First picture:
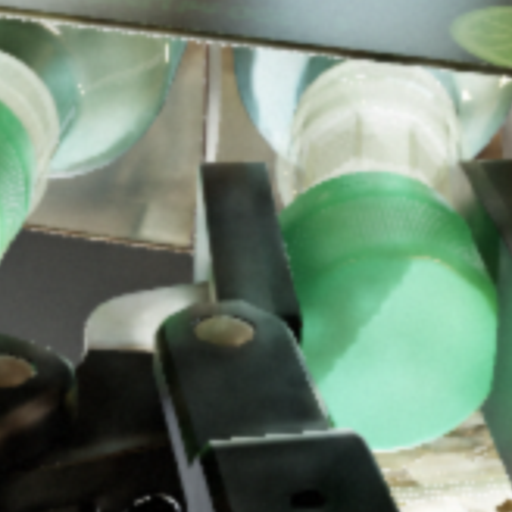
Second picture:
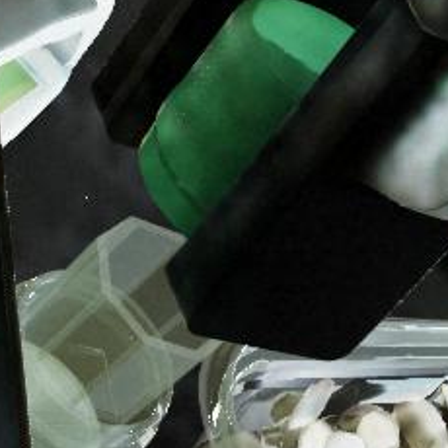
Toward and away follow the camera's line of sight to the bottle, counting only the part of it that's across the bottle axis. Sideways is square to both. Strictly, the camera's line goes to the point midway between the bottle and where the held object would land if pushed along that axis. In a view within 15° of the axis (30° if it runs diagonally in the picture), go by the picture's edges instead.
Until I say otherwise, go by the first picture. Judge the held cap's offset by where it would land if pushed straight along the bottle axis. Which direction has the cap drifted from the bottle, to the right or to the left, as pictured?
It has drifted to the left.
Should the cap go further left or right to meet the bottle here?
right
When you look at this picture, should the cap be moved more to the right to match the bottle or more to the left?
right
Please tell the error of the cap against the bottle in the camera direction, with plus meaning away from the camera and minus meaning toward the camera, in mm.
-3 mm
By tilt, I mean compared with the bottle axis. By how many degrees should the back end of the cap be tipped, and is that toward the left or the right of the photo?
9°, toward the left.
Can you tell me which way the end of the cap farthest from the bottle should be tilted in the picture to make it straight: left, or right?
Left
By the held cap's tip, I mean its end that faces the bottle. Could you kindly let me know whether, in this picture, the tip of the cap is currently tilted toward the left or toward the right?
The tip is tilted toward the left.
